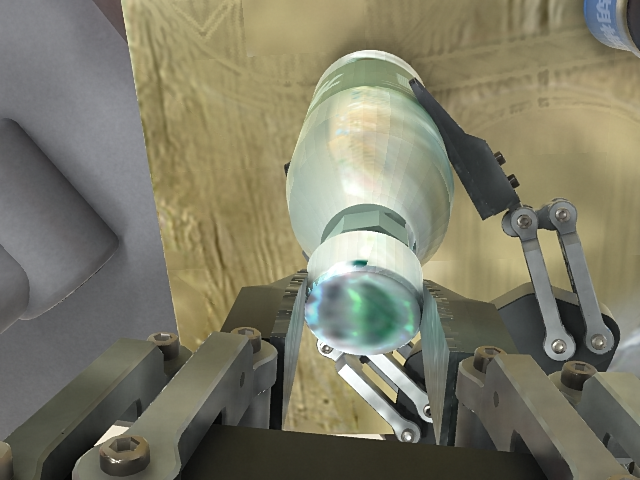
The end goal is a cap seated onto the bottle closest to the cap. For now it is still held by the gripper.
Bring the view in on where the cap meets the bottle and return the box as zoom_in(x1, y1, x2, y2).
zoom_in(280, 170, 490, 380)
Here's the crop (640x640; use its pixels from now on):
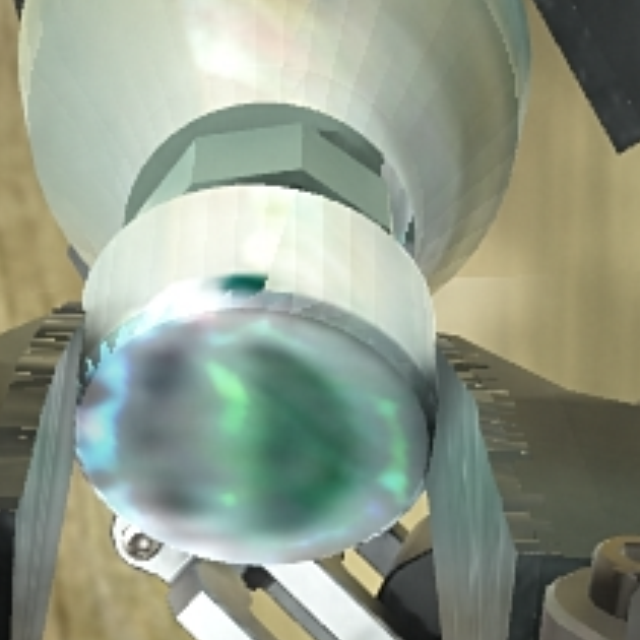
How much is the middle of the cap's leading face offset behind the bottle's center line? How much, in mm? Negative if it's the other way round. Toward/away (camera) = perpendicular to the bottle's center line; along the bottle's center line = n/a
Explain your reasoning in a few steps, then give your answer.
Leading end at (257, 322), bottle at (266, 296)
Gap along the axis ≈ 9.2 mm
Pushed straight on, it lands at (259, 277)
Its miss has a component of 18.8 px toward the viewer
Scale that way ≈ 10.17 px/mm
Offset = 18.8 / 10.17 = 1.8 mm
=> -1.8
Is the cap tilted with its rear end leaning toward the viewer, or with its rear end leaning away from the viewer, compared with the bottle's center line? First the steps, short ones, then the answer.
If it were straight, the cap would be seen about 26° from end-on
It's seen about 41° from end-on
Its rear end leans 41 - 26 = 15° away from the viewer, so its leading end points toward the viewer
=> Away
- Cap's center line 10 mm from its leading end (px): (252, 403)
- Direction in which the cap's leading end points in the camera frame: [0.08, -0.62, 0.78]
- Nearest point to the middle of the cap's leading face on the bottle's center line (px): (264, 342)
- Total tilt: 15 degrees
